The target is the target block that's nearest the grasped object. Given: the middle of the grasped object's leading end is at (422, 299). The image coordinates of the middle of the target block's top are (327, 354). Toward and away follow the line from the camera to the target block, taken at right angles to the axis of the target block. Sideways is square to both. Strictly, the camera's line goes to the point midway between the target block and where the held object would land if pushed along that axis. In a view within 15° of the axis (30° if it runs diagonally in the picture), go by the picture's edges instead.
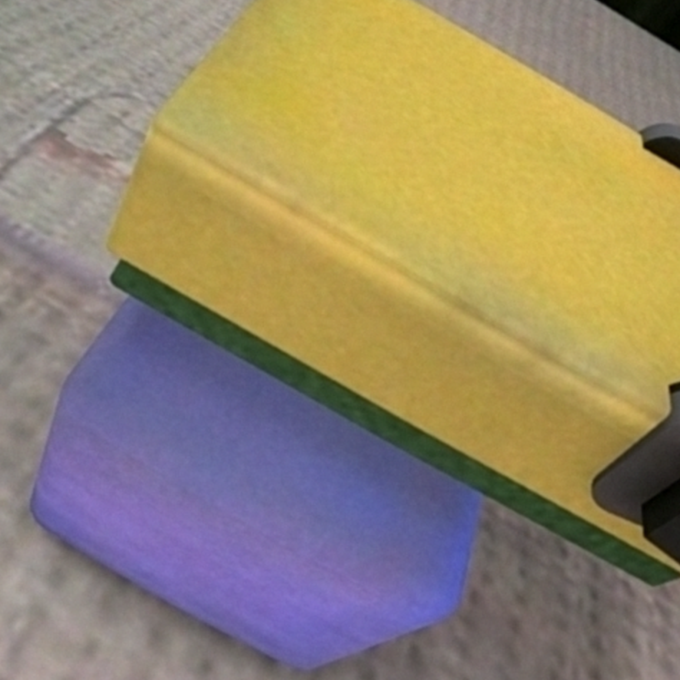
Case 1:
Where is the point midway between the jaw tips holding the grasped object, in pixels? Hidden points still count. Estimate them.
(635, 287)

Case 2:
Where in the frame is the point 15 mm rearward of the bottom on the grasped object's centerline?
(472, 244)

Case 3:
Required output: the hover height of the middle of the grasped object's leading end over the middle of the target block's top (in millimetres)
10

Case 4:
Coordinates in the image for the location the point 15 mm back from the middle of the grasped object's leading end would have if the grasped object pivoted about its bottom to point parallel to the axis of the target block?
(472, 242)

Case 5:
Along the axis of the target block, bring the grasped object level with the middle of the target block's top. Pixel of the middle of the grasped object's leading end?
(392, 333)

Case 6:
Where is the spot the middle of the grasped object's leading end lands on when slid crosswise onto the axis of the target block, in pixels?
(355, 319)

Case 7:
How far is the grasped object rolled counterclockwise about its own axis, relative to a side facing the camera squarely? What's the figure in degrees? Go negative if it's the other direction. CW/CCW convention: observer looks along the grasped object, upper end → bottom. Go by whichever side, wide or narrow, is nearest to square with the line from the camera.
17

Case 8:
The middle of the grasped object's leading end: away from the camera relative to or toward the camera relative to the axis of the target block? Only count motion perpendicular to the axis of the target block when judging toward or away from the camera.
Away

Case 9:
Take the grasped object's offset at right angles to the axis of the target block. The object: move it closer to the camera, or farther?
Closer

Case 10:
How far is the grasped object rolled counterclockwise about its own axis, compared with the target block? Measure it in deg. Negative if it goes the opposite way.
2

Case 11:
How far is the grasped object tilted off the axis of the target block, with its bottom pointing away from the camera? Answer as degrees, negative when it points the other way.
1

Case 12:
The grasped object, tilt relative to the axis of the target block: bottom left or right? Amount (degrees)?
1° left
